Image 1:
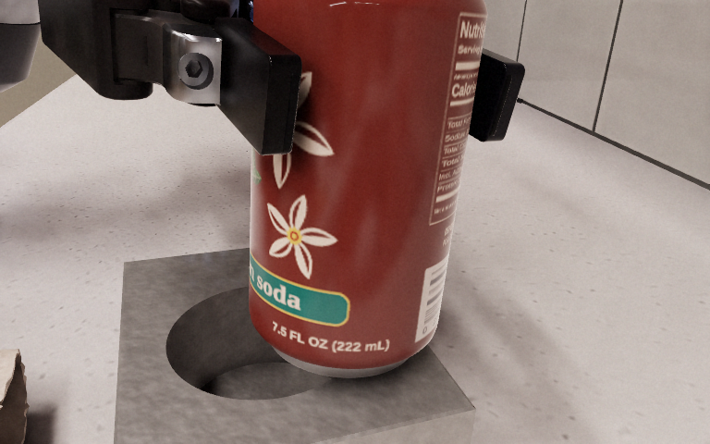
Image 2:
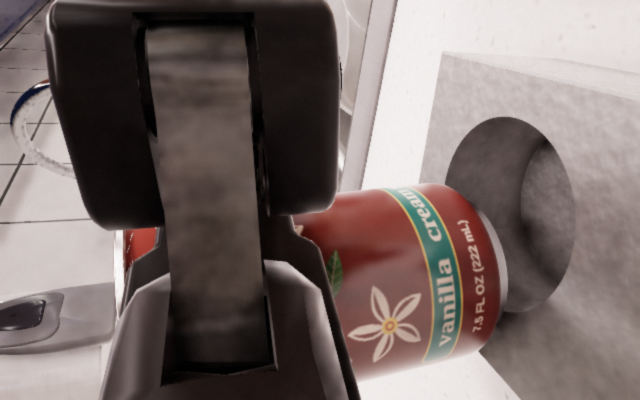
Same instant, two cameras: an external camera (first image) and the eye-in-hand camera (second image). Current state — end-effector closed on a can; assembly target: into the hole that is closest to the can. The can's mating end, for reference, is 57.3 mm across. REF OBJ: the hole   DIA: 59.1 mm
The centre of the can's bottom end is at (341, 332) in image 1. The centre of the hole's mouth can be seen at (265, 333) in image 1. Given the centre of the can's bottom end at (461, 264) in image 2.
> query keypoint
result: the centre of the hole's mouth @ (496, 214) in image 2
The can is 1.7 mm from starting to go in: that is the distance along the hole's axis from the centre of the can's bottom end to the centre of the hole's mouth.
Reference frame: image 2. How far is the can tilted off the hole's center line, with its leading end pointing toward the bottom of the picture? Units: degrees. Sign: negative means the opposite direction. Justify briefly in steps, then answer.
Leading end at (461, 264)
30 mm back along its center line: (381, 278)
If it were straight, that would be at (381, 272)
The difference has a component of 6.1 px toward the bottom of the picture
At about 3.17 px/mm, that's 6.1 / 3.17 = 1.9 mm
Its back end leans asin(1.9 / 30) = 4° that way, so its leading end points toward the top of the picture
Answer: -4
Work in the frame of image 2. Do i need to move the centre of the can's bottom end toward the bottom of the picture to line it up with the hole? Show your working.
Leading end at (461, 264), hole at (496, 214)
Gap along the axis ≈ 1.7 mm
Pushed straight in, it lands at (466, 263)
Its miss has a component of 47.0 px toward the bottom of the picture
Scale that way ≈ 3.11 px/mm
Offset = 47.0 / 3.11 = 15.1 mm
Answer: No
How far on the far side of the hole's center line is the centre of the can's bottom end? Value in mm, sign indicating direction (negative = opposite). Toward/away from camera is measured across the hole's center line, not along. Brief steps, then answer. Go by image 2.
Image 2: leading end at (461, 264), hole at (496, 214)
Image 1: leading end at (341, 332), hole at (265, 333)
Let g be the gap along the axis, d the offset away from image 2's camera, and s the offset downward in image 2
s ≈ 15.1 mm
In image 2 it looks 12.3 mm out along the axis: 0.78 g + 0.62 d - 0.04 s = 12.3
In image 1 it looks -1.2 mm out along the axis: 0.81 g - 0.44 d + 0.38 s = -1.2
Solving: g = 1.6 mm, d = 18.8 mm
Answer: +18.8
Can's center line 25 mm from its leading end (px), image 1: (348, 259)
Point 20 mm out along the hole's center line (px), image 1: (263, 277)
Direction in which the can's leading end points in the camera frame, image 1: [-0.08, 0.93, 0.37]
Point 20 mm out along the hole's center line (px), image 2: (439, 217)
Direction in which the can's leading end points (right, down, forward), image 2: [0.94, -0.10, 0.31]
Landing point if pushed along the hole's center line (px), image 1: (341, 336)
